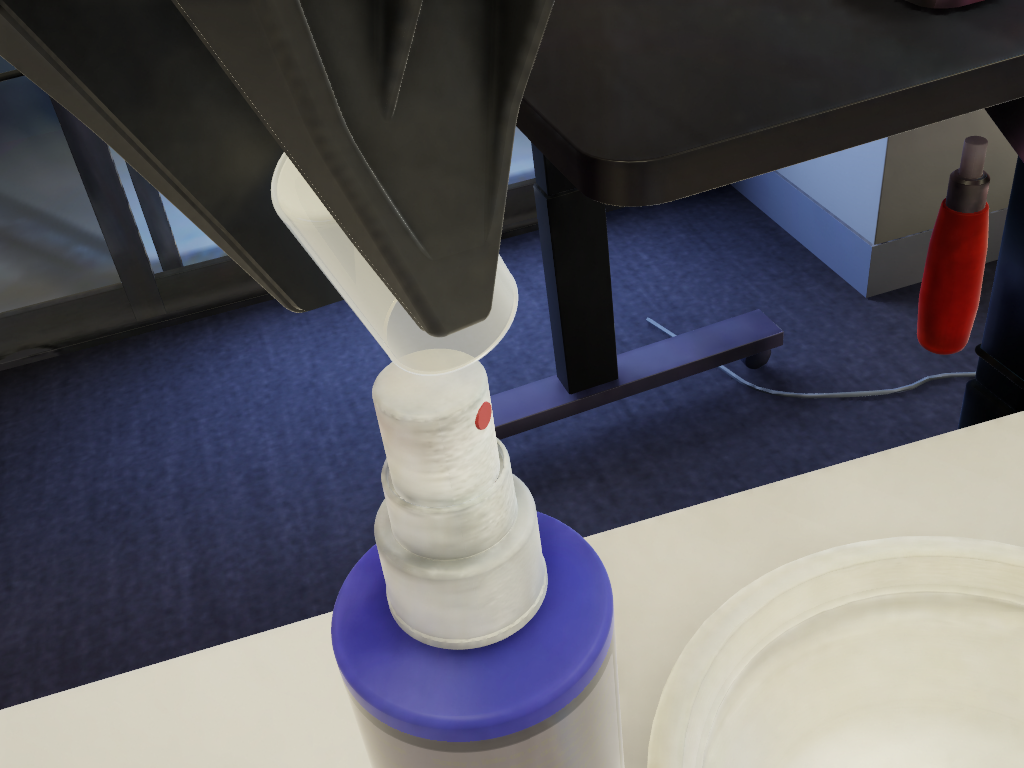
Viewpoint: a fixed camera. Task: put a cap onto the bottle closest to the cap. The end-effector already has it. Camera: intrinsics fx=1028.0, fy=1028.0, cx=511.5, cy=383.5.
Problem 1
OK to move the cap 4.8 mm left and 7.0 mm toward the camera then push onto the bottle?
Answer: No. Swing the cap's upper end 17° right and 14° away from the camera, pivoting on its lower end. Then make that move, and guide it straight on.
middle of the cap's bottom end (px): [449, 314]
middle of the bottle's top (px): [428, 380]
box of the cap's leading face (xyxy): [383, 256, 518, 376]
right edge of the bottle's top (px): [486, 369]
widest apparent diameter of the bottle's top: 116 px
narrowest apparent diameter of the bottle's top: 69 px
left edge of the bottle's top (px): [370, 390]
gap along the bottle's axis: 6.2 mm
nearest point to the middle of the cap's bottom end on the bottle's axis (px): [422, 346]
